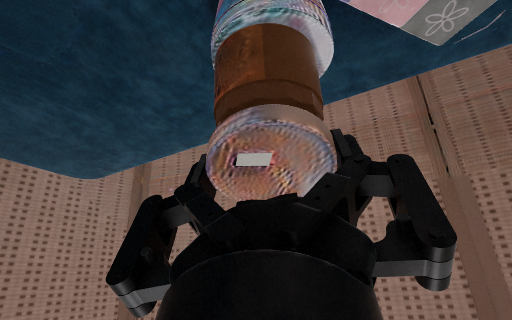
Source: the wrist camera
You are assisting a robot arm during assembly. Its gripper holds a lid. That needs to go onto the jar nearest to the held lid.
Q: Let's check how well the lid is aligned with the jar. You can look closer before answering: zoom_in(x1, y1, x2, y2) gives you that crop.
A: zoom_in(140, 0, 370, 230)
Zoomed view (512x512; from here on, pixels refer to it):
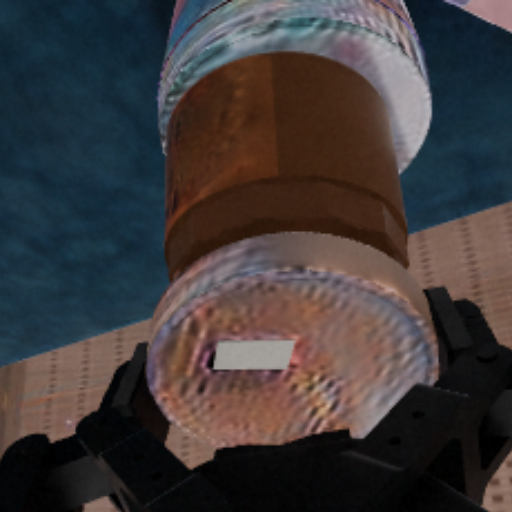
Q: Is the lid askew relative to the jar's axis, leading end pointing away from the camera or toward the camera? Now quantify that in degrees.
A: 18 degrees away
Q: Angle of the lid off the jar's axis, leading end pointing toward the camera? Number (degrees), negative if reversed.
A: -18
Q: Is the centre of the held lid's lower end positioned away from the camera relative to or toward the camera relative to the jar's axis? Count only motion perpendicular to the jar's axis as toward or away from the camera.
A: Toward
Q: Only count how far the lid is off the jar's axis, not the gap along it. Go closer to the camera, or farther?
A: Farther.
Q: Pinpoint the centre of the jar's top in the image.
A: [287, 286]
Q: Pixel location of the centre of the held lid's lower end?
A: [290, 344]
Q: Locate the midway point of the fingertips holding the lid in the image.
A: [293, 333]
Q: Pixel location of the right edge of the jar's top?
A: [408, 277]
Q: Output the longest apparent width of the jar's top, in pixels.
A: 240
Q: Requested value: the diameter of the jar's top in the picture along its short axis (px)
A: 121
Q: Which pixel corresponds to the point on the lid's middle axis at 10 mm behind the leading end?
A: [291, 369]
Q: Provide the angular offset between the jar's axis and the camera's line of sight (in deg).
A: 60
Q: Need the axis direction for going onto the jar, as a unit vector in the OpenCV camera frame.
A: [-0.04, -0.91, 0.41]
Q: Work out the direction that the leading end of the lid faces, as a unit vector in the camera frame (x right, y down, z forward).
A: [-0.01, -0.74, 0.67]
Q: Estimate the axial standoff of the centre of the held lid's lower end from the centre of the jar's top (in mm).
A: 23
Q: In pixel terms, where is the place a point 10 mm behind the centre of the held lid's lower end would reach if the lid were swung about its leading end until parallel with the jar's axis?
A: [292, 375]
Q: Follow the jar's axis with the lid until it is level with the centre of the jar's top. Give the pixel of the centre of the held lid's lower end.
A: [285, 279]
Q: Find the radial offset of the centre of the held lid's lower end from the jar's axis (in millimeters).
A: 4
